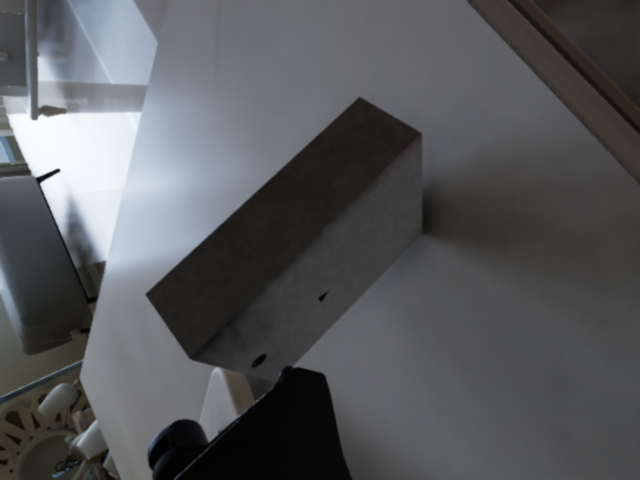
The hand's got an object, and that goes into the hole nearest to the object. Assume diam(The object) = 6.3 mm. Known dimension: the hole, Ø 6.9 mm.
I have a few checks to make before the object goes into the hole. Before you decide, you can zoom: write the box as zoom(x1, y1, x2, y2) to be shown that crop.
zoom(210, 300, 310, 400)
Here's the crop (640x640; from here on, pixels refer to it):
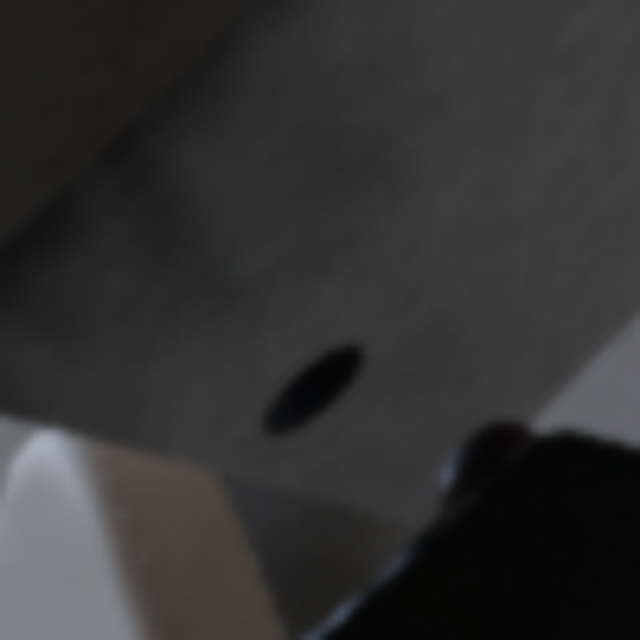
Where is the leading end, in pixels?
[468, 448]
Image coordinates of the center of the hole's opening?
[314, 390]
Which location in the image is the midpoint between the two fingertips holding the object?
[476, 475]
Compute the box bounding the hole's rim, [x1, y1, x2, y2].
[264, 345, 362, 435]
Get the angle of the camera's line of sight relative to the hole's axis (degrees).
69°
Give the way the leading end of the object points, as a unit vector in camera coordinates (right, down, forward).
[-0.68, -0.64, 0.34]
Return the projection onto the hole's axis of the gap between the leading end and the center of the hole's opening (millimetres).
9.5 mm
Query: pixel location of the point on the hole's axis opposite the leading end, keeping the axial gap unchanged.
[414, 515]
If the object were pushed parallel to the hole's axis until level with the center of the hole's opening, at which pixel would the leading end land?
[365, 324]
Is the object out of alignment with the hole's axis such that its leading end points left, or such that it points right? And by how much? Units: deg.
left, 1°
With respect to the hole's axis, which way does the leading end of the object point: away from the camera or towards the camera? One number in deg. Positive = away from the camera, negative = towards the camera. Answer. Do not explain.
-8
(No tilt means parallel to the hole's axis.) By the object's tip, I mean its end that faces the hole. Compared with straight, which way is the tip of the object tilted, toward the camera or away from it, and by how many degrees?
Toward the camera, 8°
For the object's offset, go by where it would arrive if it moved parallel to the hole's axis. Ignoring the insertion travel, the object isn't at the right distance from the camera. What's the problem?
It's too close to the camera.
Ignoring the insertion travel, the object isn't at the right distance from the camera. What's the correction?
Move it farther from the camera.
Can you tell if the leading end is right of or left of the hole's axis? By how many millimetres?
right, 4.5 mm
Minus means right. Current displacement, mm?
-4.5 mm
